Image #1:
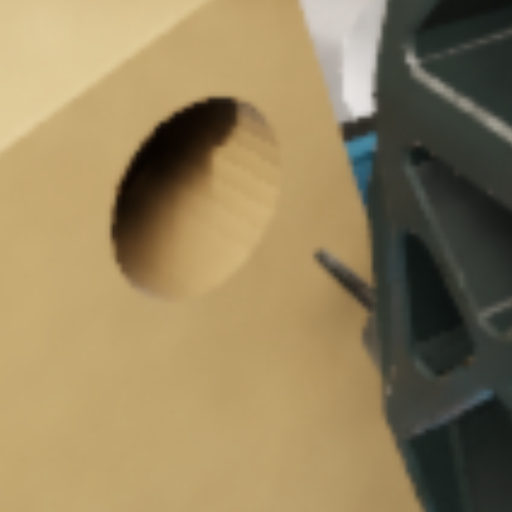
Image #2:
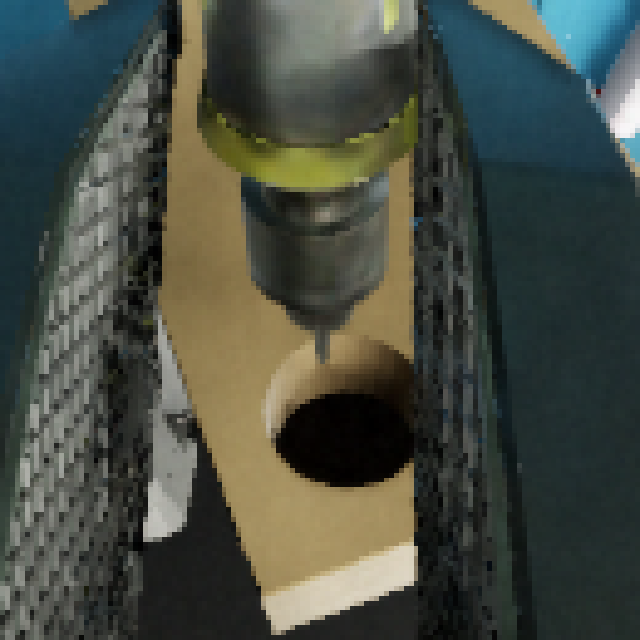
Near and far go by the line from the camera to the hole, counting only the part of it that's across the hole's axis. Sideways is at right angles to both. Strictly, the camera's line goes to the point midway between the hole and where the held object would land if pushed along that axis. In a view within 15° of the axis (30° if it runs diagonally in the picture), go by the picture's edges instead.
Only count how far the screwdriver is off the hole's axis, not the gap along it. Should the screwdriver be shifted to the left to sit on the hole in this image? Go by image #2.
No
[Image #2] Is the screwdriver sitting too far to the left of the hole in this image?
Yes
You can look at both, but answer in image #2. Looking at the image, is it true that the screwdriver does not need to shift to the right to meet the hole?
No
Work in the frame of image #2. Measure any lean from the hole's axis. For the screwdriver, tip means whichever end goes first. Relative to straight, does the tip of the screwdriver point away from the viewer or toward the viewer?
toward
